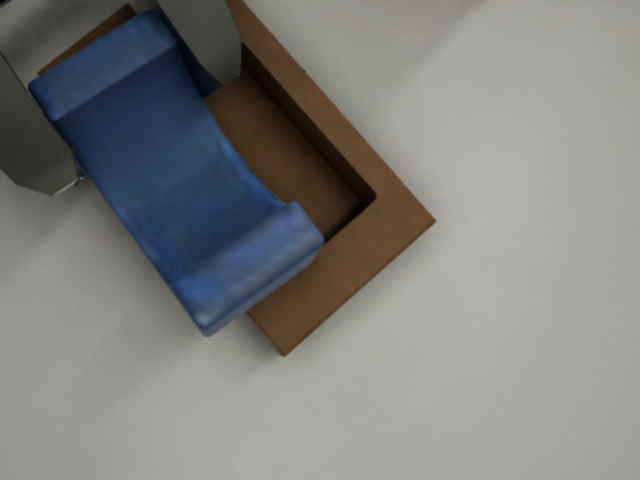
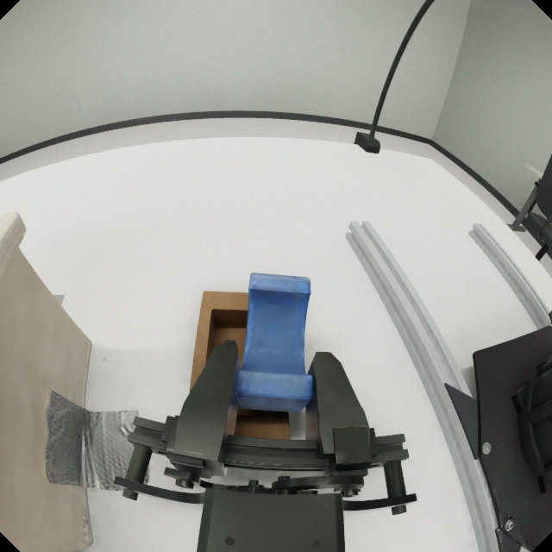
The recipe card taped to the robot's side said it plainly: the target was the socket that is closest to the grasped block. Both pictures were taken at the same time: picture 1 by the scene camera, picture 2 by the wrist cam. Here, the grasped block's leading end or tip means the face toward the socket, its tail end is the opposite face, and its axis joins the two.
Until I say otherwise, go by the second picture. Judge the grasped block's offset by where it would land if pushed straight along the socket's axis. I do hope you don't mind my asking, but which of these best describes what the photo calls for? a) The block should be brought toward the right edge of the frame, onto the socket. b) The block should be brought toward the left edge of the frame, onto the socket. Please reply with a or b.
b
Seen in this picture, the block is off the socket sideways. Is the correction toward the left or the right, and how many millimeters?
Toward the left, 19.8 mm
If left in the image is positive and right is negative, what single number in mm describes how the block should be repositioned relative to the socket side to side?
+19.8 mm
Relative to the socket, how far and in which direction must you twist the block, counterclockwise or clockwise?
Twist it 5° counterclockwise.
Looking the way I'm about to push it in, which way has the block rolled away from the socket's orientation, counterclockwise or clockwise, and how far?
Clockwise, 5°.
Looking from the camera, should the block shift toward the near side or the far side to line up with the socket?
Near side
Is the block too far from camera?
Yes
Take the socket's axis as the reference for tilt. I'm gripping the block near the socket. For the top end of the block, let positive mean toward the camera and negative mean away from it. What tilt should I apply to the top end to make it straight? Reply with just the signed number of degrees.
-3
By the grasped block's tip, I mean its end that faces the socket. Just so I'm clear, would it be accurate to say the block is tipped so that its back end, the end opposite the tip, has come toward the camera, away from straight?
Yes
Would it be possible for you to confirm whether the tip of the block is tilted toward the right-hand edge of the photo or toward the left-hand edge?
It is tilted toward the right-hand edge.
